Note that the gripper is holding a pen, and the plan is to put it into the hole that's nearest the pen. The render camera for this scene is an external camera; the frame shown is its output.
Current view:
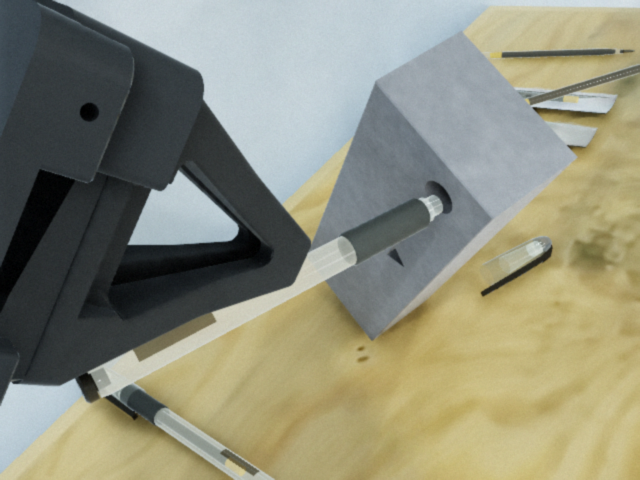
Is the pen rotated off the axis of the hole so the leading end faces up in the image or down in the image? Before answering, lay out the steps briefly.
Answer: Leading end at (435, 204)
50 mm back along its center line: (312, 268)
If it were straight, that would be at (316, 286)
The difference has a component of 17.5 px up in the image
At about 3.33 px/mm, that's 17.5 / 3.33 = 5.3 mm
Its tail end leans asin(5.3 / 50) = 6° that way, so its leading end points down in the image
Answer: down

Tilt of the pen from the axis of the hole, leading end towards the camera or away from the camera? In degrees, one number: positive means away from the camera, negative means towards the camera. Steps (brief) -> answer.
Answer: Leading end at (435, 204)
50 mm back along its center line: (312, 268)
If it were straight, that would be at (316, 286)
The difference has a component of 4.9 px towards the camera
At about 1.02 px/mm, that's 4.9 / 1.02 = 4.8 mm
Its tail end leans asin(4.8 / 50) = 6° that way, so its leading end points away from the camera
Answer: 6

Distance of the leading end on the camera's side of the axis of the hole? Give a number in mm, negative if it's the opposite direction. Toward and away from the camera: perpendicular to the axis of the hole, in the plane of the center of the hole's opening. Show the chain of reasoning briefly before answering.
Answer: Leading end at (435, 204), hole at (438, 197)
Gap along the axis ≈ 2.9 mm
Pushed straight in, it lands at (442, 199)
Its miss has a component of 1.5 px towards the camera
Scale that way ≈ 1.56 px/mm
Offset = 1.5 / 1.56 = 1.0 mm
Answer: 1.0
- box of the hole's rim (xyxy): [425, 180, 452, 213]
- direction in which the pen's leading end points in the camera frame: [0.81, -0.41, 0.42]
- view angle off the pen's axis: 55°
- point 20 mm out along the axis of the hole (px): (393, 228)
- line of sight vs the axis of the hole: 60°
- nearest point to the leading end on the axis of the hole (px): (432, 201)
